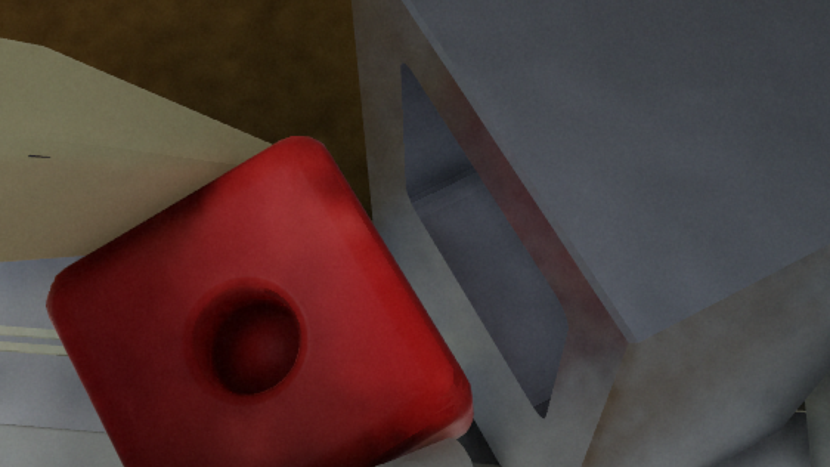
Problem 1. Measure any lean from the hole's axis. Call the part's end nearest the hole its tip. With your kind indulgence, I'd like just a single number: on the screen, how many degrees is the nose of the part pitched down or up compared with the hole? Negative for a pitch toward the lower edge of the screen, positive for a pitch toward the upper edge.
+4.6°
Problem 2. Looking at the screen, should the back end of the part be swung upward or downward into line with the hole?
upward
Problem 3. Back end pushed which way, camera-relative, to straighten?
Toward the camera.
